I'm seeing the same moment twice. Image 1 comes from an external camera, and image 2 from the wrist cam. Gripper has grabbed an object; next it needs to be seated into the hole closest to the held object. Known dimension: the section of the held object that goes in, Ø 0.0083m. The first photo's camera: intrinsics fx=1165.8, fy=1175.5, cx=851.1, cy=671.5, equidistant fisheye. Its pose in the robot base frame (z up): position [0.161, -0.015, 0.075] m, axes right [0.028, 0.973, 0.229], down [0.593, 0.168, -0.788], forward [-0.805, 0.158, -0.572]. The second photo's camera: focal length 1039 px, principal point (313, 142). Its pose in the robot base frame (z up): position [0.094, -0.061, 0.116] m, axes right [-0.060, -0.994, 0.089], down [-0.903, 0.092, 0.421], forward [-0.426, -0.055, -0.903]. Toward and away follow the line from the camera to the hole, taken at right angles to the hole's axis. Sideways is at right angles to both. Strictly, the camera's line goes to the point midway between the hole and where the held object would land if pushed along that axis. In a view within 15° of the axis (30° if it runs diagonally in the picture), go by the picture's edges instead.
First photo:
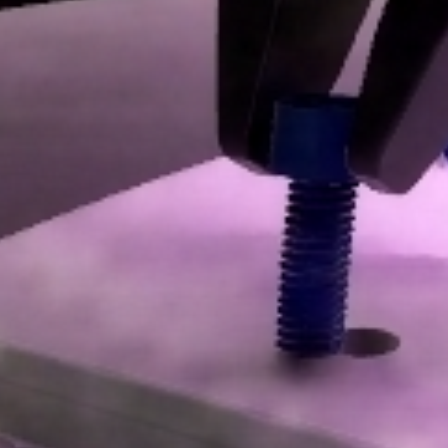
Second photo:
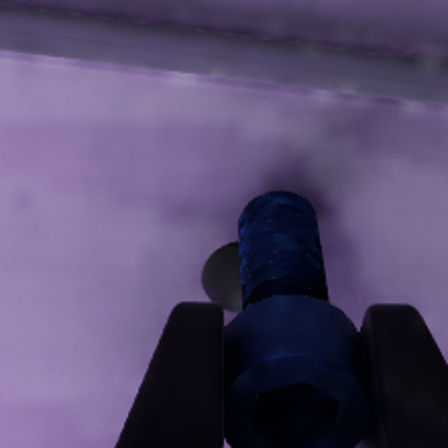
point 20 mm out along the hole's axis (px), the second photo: (250, 395)
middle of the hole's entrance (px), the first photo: (363, 341)
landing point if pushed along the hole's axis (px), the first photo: (309, 360)
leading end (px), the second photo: (277, 221)
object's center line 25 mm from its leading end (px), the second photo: (290, 387)

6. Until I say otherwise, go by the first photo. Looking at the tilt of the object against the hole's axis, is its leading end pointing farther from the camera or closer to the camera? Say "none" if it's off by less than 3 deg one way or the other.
closer
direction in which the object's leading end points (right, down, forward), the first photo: [-0.24, 0.83, 0.51]
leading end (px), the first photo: (309, 347)

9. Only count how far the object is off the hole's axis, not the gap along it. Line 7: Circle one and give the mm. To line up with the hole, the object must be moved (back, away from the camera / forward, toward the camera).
Back, away from the camera, 6 mm

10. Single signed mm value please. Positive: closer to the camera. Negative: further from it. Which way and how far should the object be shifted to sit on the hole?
-6
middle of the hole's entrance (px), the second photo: (244, 277)
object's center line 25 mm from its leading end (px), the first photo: (330, 131)
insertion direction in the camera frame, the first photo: [-0.23, 0.79, 0.57]
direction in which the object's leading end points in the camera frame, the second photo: [-0.08, -0.49, 0.87]
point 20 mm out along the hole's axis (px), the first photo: (373, 180)

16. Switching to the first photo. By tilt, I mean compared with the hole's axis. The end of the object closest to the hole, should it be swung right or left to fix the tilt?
It should be swung right.

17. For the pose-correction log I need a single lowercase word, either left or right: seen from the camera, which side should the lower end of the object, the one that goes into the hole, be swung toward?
right
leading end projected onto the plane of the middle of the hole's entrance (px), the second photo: (276, 213)

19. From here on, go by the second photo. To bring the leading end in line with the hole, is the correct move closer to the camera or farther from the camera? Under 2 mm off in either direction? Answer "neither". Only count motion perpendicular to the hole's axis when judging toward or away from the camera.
farther

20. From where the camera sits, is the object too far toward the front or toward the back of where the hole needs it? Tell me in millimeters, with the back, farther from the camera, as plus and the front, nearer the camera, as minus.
-8 mm
